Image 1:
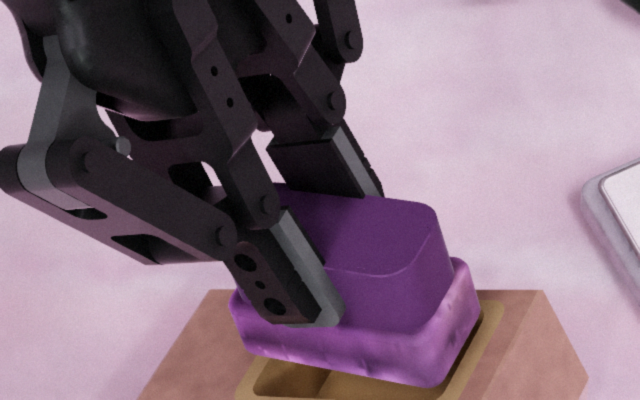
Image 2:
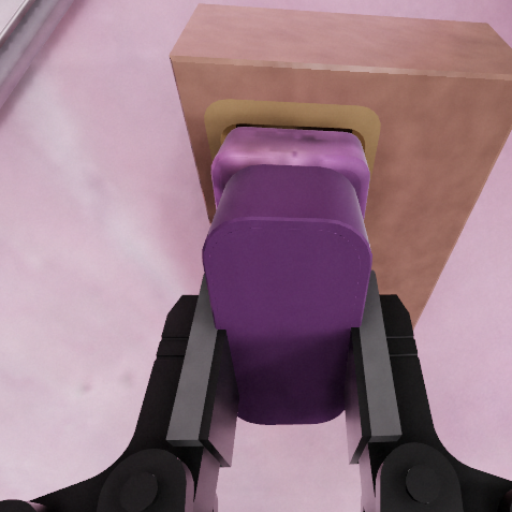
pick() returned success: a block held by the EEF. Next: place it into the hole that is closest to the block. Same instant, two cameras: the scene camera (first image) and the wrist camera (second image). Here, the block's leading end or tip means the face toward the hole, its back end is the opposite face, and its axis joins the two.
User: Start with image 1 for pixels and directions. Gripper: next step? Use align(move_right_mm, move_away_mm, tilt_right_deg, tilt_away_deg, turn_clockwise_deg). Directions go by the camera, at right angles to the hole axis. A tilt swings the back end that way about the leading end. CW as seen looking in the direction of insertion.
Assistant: align(-2.2, 2.6, -8, 9, 0)
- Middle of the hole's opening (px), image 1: (366, 352)
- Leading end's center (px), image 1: (362, 331)
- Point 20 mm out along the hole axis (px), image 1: (335, 302)
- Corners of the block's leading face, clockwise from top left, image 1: (292, 274), (486, 307), (439, 393), (241, 354)
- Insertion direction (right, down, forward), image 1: [0.43, 0.73, 0.52]
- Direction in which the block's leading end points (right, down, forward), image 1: [0.26, 0.73, 0.64]
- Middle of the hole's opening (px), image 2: (294, 229)
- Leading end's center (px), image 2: (294, 241)
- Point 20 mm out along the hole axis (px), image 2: (293, 279)
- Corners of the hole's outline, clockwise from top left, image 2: (217, 122), (368, 129), (340, 294), (246, 293)
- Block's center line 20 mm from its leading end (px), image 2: (292, 286)
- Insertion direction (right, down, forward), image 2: [-0.04, -0.79, 0.62]
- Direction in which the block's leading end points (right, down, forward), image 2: [-0.05, -0.64, 0.76]
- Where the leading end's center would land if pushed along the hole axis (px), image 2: (294, 221)
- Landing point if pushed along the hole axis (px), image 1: (375, 353)
